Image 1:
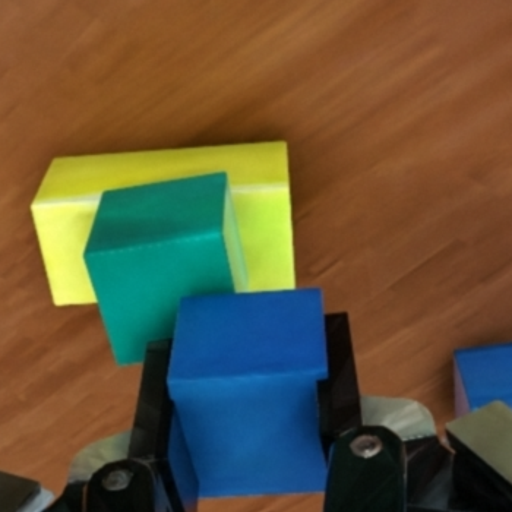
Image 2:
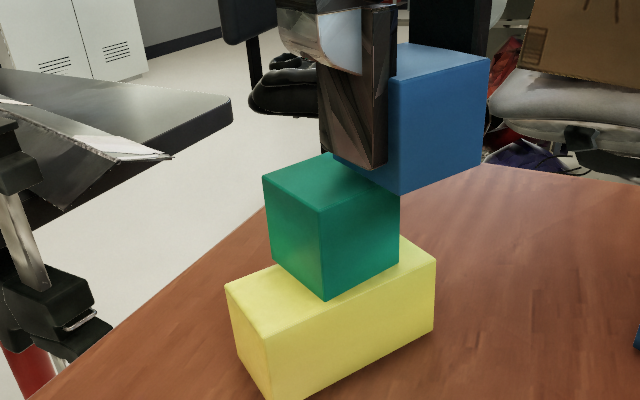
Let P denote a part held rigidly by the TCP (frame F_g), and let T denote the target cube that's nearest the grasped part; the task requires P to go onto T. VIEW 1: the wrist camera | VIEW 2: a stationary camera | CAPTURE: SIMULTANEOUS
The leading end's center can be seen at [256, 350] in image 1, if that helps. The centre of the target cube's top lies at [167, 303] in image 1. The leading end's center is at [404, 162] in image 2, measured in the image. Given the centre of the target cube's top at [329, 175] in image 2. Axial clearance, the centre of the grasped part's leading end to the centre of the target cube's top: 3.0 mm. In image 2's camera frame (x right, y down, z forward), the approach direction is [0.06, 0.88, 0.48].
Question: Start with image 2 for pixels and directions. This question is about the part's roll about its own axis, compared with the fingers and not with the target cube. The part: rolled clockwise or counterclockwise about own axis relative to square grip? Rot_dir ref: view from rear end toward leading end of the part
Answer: clockwise
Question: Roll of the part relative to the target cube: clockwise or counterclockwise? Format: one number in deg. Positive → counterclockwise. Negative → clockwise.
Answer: -5
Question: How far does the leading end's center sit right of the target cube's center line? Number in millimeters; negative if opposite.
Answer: 21.1
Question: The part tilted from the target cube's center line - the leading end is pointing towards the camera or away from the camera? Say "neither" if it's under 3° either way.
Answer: neither
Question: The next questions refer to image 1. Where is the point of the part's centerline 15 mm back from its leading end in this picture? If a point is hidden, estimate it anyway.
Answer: [255, 394]
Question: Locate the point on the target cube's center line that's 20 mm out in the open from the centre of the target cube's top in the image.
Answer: [158, 359]
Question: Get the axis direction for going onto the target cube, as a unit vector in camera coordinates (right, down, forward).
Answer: [0.02, -0.60, 0.80]
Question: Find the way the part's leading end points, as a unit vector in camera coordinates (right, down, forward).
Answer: [0.03, -0.60, 0.80]
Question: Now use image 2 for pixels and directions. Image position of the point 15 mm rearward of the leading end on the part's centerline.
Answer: [405, 111]
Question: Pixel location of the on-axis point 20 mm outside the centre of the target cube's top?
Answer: [325, 107]
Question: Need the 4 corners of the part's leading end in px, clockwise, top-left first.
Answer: [332, 159], [408, 134], [481, 165], [398, 198]
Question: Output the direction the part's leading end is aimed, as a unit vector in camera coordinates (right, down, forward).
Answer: [0.07, 0.87, 0.49]
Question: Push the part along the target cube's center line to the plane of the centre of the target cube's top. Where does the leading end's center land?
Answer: [403, 171]
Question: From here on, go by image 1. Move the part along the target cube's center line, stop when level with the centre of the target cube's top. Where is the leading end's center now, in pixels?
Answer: [256, 342]
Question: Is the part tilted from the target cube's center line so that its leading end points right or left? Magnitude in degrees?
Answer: 1° right
